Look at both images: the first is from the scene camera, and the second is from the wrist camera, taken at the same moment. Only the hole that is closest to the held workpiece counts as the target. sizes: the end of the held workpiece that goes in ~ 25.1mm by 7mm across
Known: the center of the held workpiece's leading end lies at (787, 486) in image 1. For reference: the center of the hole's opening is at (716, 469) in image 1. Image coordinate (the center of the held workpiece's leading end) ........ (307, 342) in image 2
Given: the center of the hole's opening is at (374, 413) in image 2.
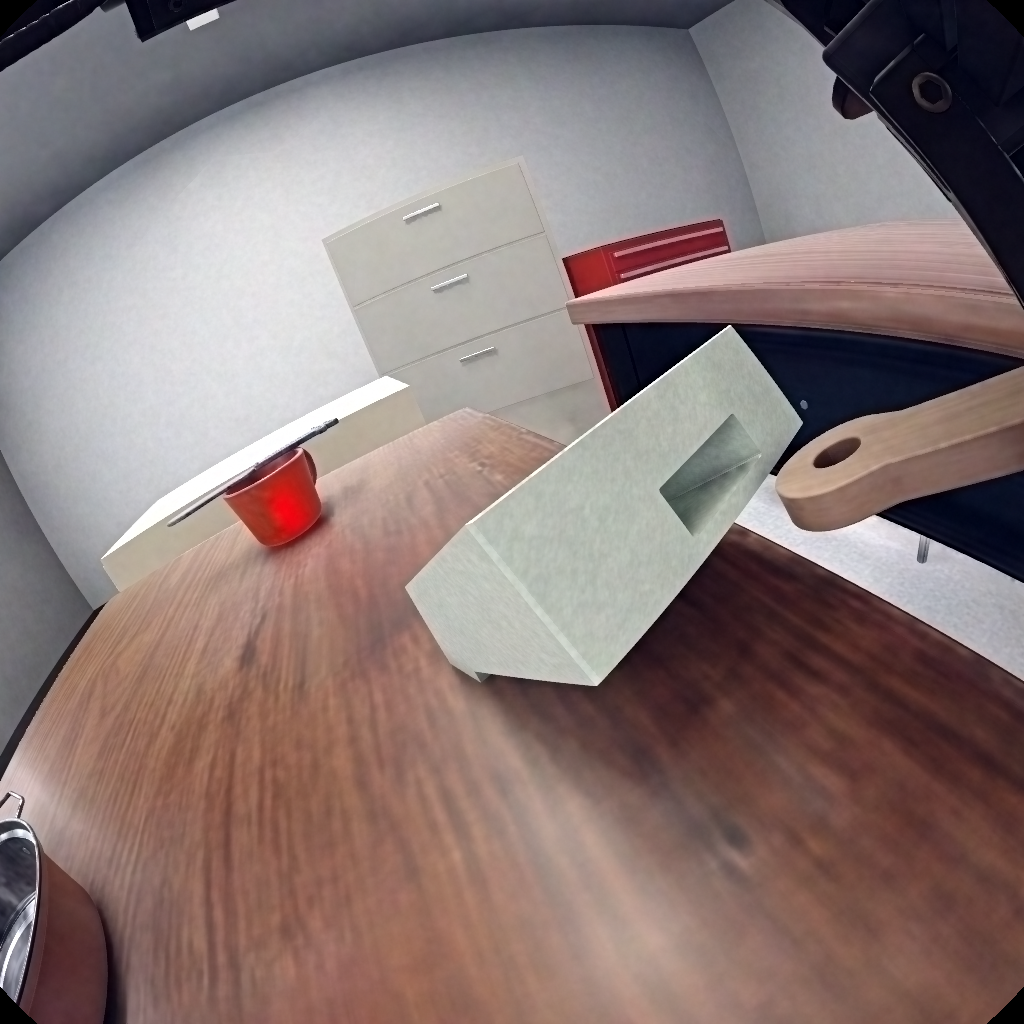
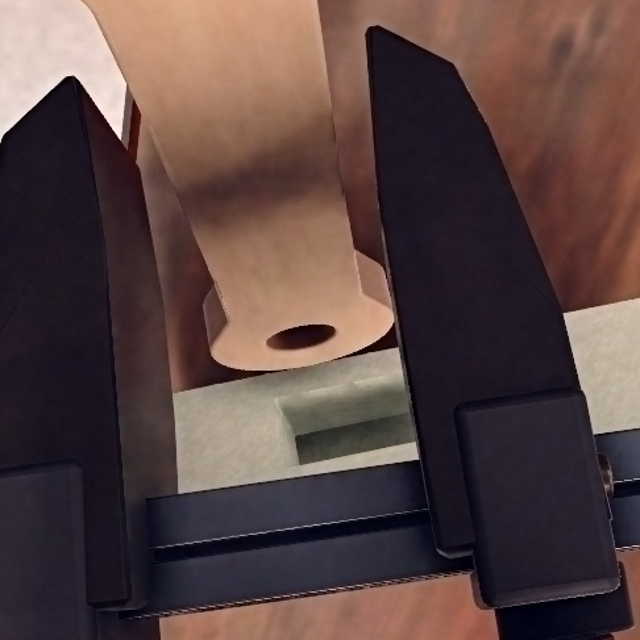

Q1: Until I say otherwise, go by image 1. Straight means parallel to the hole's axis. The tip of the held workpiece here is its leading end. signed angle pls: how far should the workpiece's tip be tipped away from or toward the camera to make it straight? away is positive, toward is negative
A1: +1.9°

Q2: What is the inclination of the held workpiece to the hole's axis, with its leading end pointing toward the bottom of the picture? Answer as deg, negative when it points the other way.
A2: -6.2

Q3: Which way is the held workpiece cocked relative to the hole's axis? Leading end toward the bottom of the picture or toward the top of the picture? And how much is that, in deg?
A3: 6.2° up

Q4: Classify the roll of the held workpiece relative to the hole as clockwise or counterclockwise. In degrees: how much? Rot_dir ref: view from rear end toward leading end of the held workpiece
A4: 0.4° counterclockwise

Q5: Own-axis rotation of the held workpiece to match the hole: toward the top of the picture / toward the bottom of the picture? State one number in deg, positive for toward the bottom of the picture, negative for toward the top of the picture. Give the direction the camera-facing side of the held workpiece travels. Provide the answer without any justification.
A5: -0.4

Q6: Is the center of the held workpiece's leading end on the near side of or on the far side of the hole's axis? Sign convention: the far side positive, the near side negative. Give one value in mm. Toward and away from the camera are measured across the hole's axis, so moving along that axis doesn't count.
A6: 10.5

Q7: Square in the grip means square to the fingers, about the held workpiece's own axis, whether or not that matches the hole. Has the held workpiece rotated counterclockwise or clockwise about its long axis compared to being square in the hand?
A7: counterclockwise
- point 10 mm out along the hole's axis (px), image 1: (756, 449)
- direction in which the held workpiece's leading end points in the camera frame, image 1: [-0.40, 0.18, 0.90]
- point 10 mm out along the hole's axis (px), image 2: (373, 402)
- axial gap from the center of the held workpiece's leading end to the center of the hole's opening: 5.6 mm
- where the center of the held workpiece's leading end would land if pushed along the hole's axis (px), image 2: (309, 350)
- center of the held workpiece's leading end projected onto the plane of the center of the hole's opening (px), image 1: (766, 495)

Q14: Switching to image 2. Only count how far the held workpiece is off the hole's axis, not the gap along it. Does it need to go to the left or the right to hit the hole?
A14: right

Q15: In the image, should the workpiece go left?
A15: No

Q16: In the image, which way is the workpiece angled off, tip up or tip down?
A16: Tip down

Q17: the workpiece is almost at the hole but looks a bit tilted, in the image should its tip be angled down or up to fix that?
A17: its tip should be angled up.
